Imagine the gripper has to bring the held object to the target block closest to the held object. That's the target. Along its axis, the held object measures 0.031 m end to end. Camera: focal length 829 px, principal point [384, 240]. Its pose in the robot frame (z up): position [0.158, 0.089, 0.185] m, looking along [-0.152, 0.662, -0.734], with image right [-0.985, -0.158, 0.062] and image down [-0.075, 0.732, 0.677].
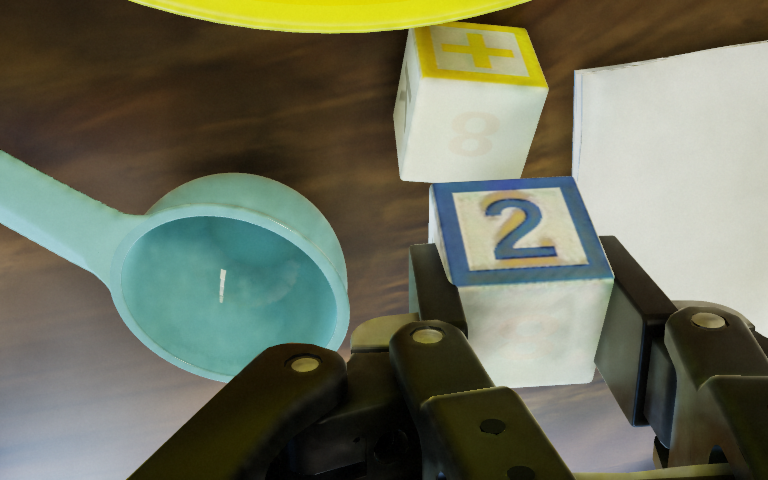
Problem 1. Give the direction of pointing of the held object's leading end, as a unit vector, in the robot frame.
[0.01, 0.01, -1.00]

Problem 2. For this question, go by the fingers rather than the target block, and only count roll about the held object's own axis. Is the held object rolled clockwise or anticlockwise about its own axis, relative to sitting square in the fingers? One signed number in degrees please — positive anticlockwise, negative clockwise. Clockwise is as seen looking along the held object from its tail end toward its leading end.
1

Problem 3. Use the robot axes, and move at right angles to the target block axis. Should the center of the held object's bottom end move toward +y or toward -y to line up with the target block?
-y

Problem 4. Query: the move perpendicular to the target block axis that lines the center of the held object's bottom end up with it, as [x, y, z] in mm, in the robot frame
[3.3, -6.2, 0.0]

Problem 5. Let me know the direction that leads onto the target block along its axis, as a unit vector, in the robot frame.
[0.00, 0.00, -1.00]

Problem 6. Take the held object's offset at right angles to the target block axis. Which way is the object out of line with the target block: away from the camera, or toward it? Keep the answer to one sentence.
It is out of line away from the camera.

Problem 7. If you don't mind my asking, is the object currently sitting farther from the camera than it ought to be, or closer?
farther

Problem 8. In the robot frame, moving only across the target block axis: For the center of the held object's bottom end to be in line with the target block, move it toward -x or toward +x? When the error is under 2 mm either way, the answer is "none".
+x

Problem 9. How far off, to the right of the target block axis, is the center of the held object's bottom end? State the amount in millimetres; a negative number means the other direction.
0.5

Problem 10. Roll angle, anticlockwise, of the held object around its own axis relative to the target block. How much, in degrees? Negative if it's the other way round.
9

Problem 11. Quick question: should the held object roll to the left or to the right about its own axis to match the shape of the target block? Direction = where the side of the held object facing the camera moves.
Right

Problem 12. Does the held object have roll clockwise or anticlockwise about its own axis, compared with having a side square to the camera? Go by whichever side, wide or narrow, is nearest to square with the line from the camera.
Clockwise
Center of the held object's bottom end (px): [497, 232]
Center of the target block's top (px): [472, 137]
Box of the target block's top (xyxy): [399, 76, 551, 191]
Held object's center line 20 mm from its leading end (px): [514, 299]
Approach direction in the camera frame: [-0.06, -0.68, 0.73]
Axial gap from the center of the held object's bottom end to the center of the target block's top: 25.6 mm
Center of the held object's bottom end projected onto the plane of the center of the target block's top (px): [479, 159]
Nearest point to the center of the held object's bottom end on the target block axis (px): [489, 208]
